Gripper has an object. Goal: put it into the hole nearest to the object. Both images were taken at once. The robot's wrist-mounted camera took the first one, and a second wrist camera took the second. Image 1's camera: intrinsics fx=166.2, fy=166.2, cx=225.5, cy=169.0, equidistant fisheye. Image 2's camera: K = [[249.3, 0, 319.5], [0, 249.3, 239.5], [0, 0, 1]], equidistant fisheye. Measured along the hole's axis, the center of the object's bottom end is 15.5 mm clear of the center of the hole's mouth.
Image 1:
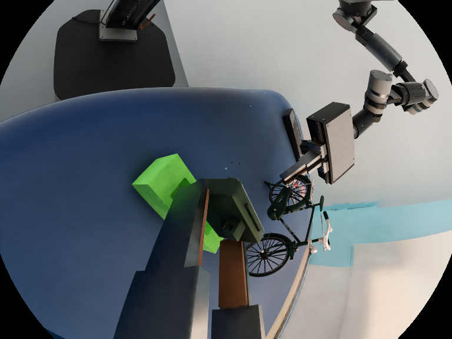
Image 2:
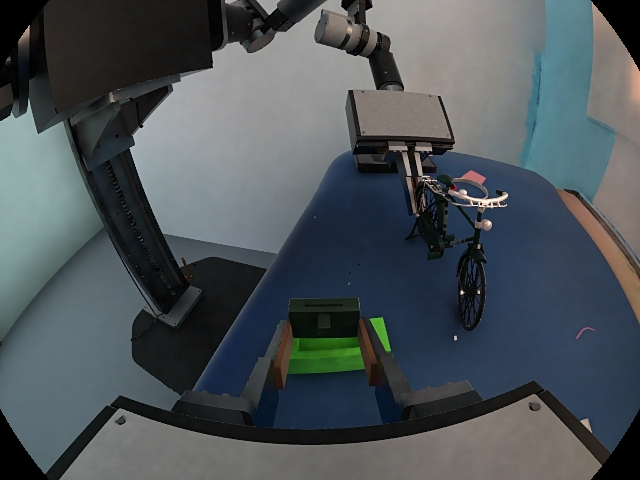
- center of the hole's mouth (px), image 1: [196, 209]
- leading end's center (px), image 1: [209, 210]
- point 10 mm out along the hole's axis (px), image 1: [206, 210]
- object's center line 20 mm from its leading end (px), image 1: [235, 212]
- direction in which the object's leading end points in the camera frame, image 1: [-0.79, 0.08, 0.61]
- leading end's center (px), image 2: [325, 330]
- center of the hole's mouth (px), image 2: [329, 339]
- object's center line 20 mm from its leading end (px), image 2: [324, 313]
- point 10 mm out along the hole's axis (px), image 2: [329, 332]
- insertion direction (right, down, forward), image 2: [0.04, 0.78, 0.62]
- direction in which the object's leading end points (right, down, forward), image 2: [0.04, 0.78, 0.62]
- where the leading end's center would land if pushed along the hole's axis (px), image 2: [325, 340]
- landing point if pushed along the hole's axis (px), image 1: [193, 208]
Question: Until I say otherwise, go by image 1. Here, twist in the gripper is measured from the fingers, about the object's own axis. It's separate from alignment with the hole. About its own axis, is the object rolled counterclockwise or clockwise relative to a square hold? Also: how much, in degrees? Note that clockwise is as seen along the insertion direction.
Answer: 2° clockwise
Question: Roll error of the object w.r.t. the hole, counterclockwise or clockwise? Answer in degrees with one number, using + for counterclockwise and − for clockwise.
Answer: -3
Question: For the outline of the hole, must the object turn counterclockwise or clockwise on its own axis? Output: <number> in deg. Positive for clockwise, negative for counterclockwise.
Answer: -3
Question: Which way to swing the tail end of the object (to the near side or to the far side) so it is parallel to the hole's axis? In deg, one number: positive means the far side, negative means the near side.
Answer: 0
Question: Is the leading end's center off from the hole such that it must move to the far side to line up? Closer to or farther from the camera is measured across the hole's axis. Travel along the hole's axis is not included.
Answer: yes
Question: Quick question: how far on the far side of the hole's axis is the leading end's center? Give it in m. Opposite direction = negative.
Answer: -0.0030
